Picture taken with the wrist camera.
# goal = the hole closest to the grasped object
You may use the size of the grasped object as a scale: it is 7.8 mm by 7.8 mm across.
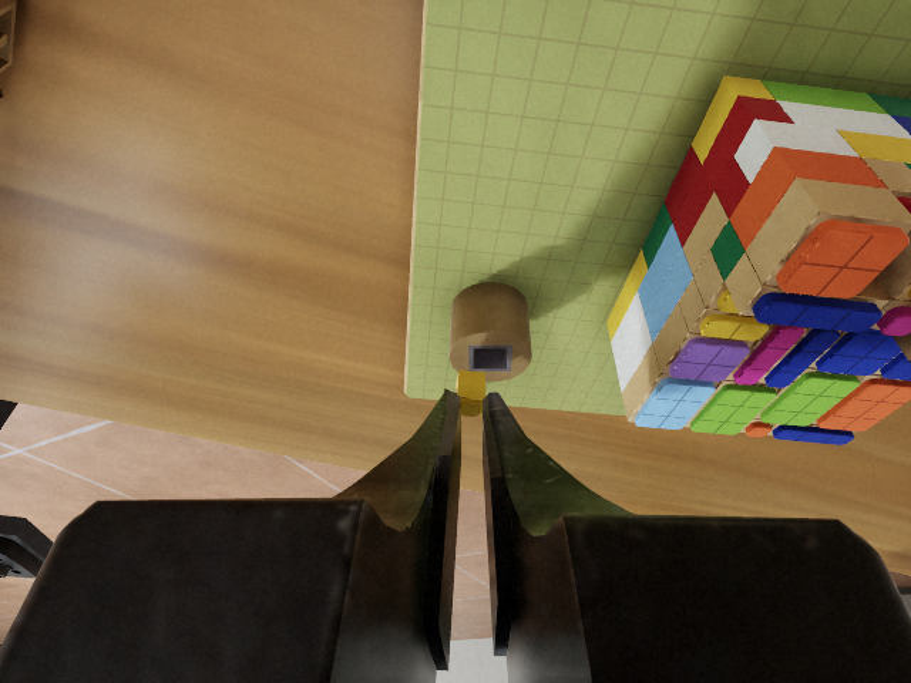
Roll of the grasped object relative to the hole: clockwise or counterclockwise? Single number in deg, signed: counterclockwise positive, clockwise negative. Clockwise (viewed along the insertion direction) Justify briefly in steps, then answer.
Across its leading end, its midline runs from (457, 377) to (483, 380)
Matched to the hole, that would run from (456, 379) to (483, 379)
So it's rolled about 9° clockwise
So: -9
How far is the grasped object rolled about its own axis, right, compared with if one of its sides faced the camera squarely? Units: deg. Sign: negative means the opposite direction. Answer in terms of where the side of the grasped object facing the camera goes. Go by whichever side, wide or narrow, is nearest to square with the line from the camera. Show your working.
Across its leading end, its midline runs from (457, 377) to (483, 380)
Square to the camera, that would run from (456, 379) to (483, 379)
So it's rolled about 8° right
So: 8
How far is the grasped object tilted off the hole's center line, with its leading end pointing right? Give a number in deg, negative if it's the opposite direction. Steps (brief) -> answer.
Leading end at (470, 379)
10 mm back along its center line: (469, 407)
If it were straight, that would be at (469, 407)
The difference has a component of 0.3 px right
At about 3.52 px/mm, that's 0.3 / 3.52 = 0.1 mm
Its tail end leans asin(0.1 / 10) = 1° that way, so its leading end points left
So: -1
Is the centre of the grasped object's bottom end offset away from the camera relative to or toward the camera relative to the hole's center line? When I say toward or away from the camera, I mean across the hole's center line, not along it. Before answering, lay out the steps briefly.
Leading end at (470, 379), hole at (490, 358)
Gap along the axis ≈ 6.1 mm
Pushed straight in, it lands at (470, 362)
Its miss has a component of 4.0 px away from the camera
Scale that way ≈ 2.0 px/mm
Offset = 4.0 / 2.0 = 2.0 mm
So: Away
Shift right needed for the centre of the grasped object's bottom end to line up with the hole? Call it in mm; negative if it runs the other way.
6.0
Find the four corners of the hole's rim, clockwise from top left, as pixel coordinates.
(473, 348), (508, 348), (506, 369), (473, 368)
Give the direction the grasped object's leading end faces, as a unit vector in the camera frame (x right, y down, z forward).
[0.02, -0.76, 0.65]
